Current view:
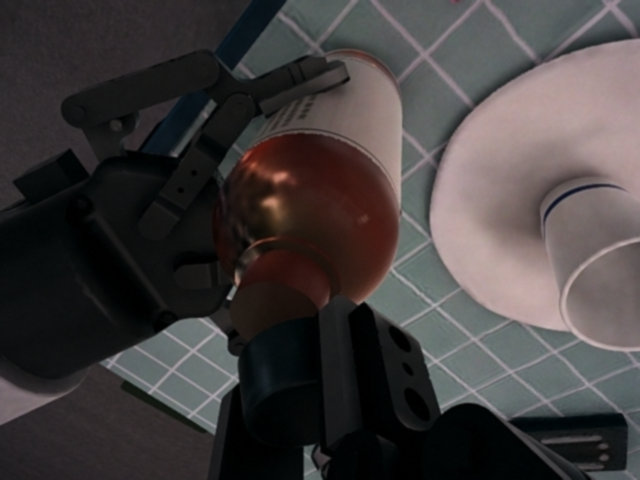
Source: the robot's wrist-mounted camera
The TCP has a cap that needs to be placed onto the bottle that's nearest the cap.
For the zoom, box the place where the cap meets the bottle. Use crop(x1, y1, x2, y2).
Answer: crop(160, 160, 460, 460)
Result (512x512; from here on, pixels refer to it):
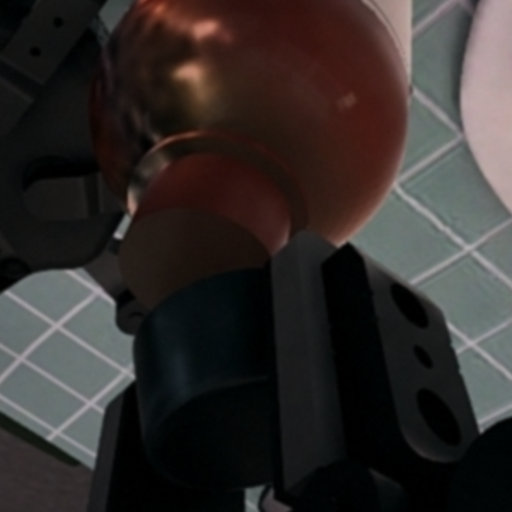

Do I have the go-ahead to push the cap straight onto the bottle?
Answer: No. Swing the cap's tail end 22° left and 3° toward the camera, pivoting on its leading end. Shift the cap 8.5 mm left and 2.5 mm toward the camera. Then guide it straight on.

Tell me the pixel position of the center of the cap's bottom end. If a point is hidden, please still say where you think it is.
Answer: [237, 335]

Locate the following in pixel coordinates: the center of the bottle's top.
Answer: [197, 272]

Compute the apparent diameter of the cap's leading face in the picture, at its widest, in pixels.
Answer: 210 px

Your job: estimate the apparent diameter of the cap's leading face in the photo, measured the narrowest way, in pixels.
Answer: 121 px

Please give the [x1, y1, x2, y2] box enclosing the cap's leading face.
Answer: [131, 266, 337, 395]

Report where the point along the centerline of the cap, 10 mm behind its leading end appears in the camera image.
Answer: [250, 395]

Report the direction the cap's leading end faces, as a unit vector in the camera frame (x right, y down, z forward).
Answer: [-0.21, -0.64, 0.74]

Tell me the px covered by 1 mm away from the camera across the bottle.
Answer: 4.7

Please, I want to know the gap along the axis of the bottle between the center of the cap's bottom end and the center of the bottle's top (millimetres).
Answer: 7.6 mm

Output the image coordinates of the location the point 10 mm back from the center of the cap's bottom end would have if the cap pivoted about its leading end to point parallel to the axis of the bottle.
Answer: [223, 390]
